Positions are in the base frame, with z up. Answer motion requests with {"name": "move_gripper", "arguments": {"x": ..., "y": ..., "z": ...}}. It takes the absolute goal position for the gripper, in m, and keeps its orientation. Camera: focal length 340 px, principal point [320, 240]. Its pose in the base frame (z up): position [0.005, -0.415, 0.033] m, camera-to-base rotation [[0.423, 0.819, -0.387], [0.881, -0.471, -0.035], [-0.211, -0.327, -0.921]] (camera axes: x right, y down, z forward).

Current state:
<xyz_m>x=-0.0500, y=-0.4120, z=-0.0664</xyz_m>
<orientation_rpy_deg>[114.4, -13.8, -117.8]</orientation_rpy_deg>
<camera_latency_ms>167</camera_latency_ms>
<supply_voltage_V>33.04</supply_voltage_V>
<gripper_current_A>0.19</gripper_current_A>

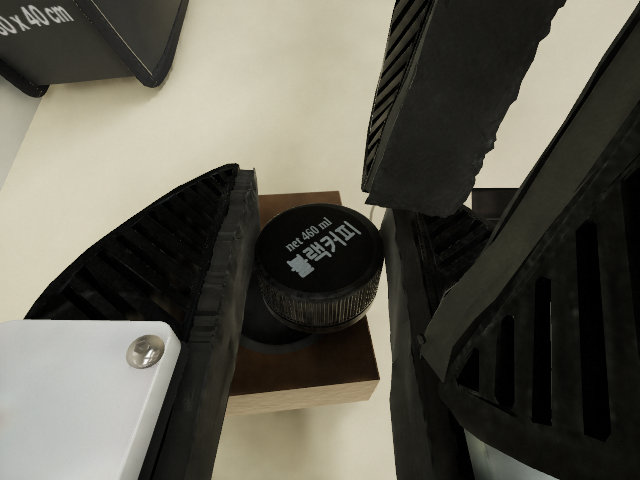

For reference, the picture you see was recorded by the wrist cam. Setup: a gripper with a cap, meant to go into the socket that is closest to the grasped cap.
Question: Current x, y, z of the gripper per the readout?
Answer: x=-0.0500, y=-0.4120, z=-0.0664
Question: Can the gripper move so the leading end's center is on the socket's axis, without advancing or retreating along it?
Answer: {"name": "move_gripper", "arguments": {"x": -0.0563, "y": -0.4235, "z": -0.0633}}
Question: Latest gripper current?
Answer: 0.19 A
